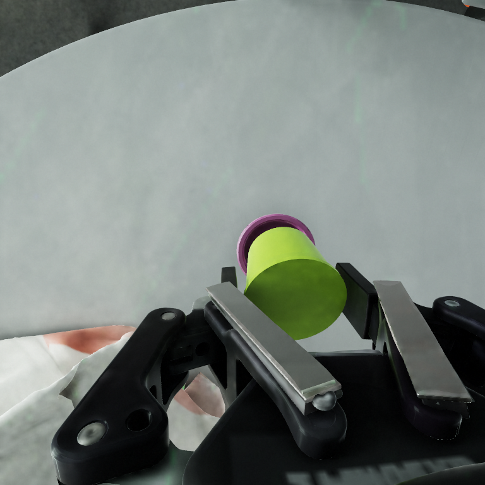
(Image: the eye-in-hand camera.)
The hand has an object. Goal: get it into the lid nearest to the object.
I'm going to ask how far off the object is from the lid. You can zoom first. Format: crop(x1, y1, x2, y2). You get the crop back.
crop(200, 150, 370, 320)
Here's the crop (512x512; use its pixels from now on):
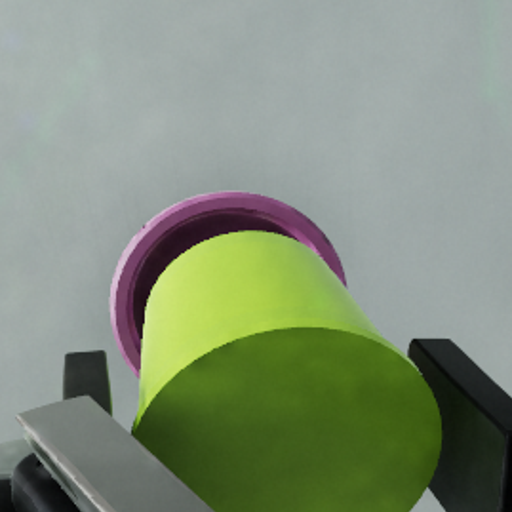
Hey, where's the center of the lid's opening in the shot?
(230, 305)
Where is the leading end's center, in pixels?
(241, 313)
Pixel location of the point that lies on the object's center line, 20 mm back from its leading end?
(262, 365)
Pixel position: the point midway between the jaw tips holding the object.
(250, 390)
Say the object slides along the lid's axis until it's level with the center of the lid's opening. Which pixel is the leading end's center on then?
(225, 298)
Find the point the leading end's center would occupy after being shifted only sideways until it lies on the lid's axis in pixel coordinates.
(247, 321)
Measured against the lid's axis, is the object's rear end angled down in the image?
yes
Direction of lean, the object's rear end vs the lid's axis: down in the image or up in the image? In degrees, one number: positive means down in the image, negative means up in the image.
17
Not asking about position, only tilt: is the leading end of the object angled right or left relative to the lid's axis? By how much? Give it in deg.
1° left
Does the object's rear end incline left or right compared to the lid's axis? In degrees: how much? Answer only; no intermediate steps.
1° right
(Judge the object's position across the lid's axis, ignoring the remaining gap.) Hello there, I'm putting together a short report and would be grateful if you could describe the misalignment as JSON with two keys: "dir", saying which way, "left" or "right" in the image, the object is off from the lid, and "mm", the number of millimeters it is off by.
{"dir": "left", "mm": 1.2}
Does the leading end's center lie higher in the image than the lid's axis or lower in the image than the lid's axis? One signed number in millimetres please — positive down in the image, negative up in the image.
-1.6
